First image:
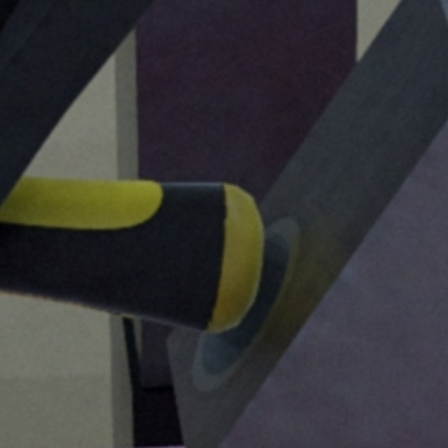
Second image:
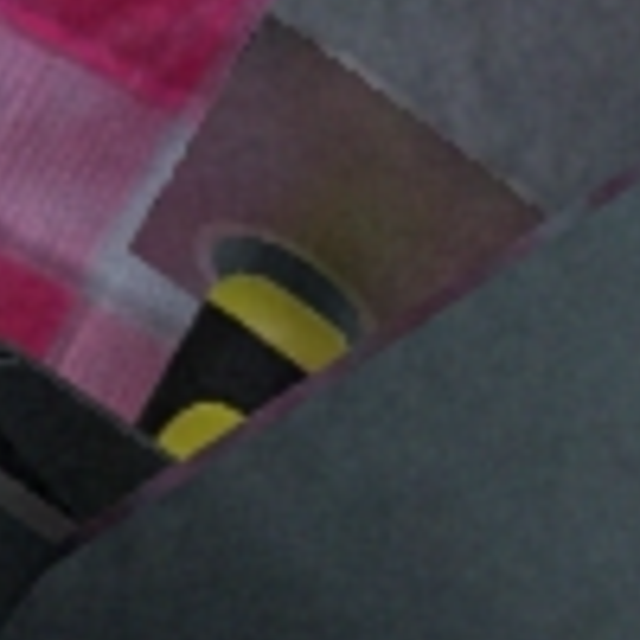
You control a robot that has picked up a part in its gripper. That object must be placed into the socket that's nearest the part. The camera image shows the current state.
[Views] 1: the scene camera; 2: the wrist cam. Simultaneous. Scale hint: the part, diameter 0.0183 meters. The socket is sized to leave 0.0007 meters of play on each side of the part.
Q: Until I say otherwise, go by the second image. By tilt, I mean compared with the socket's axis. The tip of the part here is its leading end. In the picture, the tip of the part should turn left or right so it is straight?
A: left

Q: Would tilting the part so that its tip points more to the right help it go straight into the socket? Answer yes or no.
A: no

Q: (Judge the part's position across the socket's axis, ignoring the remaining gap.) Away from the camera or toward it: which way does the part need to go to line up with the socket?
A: away

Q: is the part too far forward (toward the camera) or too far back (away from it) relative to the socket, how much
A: too far forward, 5.8 mm

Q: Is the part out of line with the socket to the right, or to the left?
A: right

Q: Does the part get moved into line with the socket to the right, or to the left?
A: left

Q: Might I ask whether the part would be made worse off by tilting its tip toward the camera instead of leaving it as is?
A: Yes
